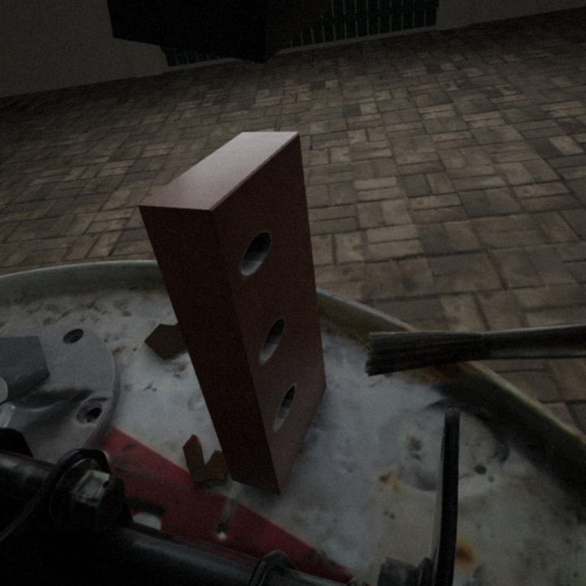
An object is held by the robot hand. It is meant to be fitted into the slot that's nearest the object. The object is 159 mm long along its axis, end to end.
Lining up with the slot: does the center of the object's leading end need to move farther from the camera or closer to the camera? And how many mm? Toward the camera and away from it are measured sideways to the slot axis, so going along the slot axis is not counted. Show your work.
Leading end at x=365, y=353, slot at x=272, y=339
Gap along the axis ≈ 30.2 mm
Pushed straight in, it lands at x=269, y=336
Its miss has a component of 3.9 px closer to the camera
Scale that way ≈ 1.27 px/mm
Offset = 3.9 / 1.27 = 3.1 mm
So: Farther, 3.1 mm
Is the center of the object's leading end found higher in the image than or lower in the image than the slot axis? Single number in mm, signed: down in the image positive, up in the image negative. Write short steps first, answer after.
Leading end at x=365, y=353, slot at x=272, y=339
Gap along the axis ≈ 30.2 mm
Pushed straight in, it lands at x=269, y=336
Its miss has a component of 2.2 px up in the image
Scale that way ≈ 3.23 px/mm
Offset = 2.2 / 3.23 = 0.7 mm
So: -0.7
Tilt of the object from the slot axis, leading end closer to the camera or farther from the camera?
Farther
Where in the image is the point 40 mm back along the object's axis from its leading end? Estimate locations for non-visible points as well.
x=523, y=347
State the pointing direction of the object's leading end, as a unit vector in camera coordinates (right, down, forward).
[-0.90, 0.10, 0.42]
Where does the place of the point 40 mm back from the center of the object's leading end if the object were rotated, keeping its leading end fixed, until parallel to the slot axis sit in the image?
x=522, y=381
